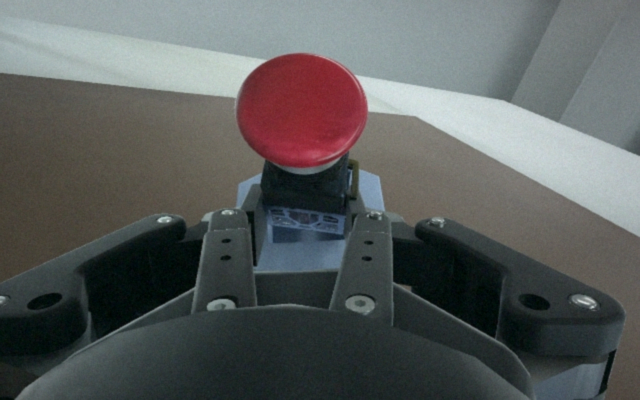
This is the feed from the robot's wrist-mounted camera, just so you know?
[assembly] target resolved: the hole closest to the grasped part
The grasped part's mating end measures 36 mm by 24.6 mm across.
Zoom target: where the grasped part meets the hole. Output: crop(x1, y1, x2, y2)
crop(190, 30, 500, 340)
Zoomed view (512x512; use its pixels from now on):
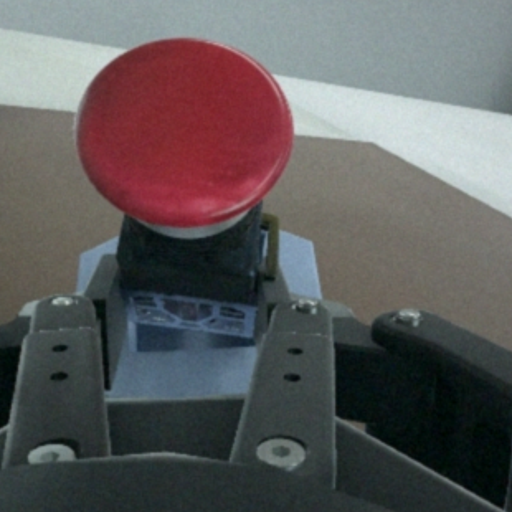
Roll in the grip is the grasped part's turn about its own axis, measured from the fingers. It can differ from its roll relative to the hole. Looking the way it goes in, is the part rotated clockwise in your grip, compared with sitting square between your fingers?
Yes
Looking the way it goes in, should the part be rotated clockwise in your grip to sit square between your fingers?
No
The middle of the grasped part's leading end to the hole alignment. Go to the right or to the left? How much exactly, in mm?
right, 0.1 mm
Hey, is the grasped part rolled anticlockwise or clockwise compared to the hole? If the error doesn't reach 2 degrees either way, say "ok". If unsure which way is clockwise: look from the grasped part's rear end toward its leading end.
clockwise
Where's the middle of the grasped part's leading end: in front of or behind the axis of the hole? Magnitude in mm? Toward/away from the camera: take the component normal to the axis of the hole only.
behind, 0.2 mm
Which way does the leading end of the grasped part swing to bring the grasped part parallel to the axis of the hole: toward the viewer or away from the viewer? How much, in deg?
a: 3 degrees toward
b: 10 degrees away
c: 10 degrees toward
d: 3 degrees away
c
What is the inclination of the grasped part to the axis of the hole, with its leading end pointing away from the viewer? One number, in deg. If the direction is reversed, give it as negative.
10
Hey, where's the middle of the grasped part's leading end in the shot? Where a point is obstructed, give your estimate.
[196, 294]
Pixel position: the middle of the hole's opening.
[197, 303]
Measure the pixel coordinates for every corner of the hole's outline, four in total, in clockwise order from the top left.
[128, 265], [264, 258], [274, 345], [125, 353]
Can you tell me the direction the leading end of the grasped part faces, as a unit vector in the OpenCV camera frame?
[0.02, 0.42, 0.91]
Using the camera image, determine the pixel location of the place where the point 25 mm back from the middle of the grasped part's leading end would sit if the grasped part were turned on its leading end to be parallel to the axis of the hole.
[190, 240]
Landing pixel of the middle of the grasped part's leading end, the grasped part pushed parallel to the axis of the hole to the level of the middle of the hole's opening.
[197, 303]
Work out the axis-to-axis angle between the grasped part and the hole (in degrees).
10 degrees
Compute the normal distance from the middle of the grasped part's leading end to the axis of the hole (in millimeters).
0.2 mm
